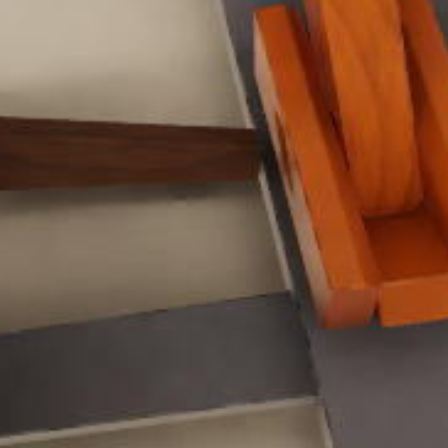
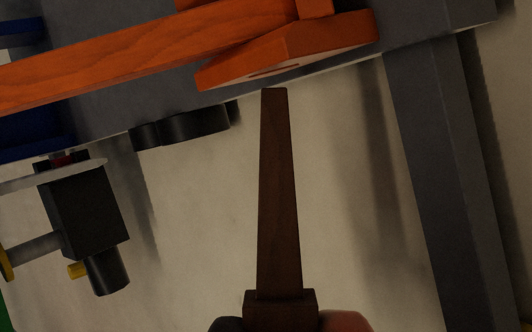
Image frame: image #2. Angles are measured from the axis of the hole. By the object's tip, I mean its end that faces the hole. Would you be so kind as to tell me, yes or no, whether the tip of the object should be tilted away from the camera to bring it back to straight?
No

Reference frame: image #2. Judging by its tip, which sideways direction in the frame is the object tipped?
Right
